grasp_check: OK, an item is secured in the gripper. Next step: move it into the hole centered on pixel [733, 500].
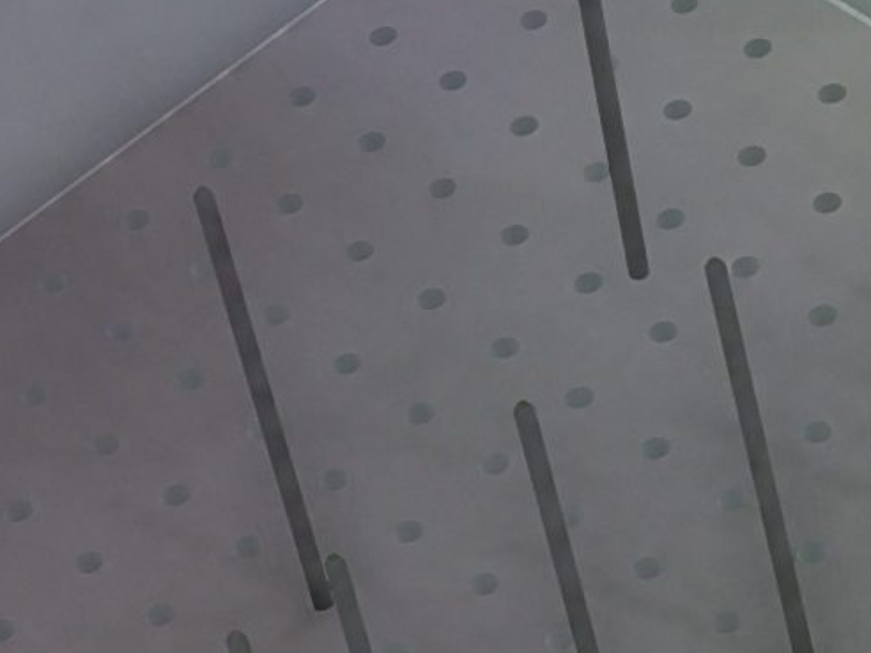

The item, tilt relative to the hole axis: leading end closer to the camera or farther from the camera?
Farther

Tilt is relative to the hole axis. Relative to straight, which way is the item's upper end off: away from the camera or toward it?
Its upper end is off toward the camera.

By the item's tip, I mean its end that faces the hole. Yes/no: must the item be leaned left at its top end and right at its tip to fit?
yes

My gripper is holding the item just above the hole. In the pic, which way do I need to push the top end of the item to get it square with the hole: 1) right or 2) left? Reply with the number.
2

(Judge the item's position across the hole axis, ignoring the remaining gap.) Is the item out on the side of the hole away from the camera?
No

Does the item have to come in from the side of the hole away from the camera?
No
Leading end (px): (639, 275)
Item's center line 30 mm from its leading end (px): (600, 62)
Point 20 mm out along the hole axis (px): (693, 328)
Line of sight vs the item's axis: 33 degrees
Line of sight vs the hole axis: 46 degrees
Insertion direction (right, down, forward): [0.17, 0.69, 0.70]
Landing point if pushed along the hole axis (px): (707, 559)
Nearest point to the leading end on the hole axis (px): (667, 216)
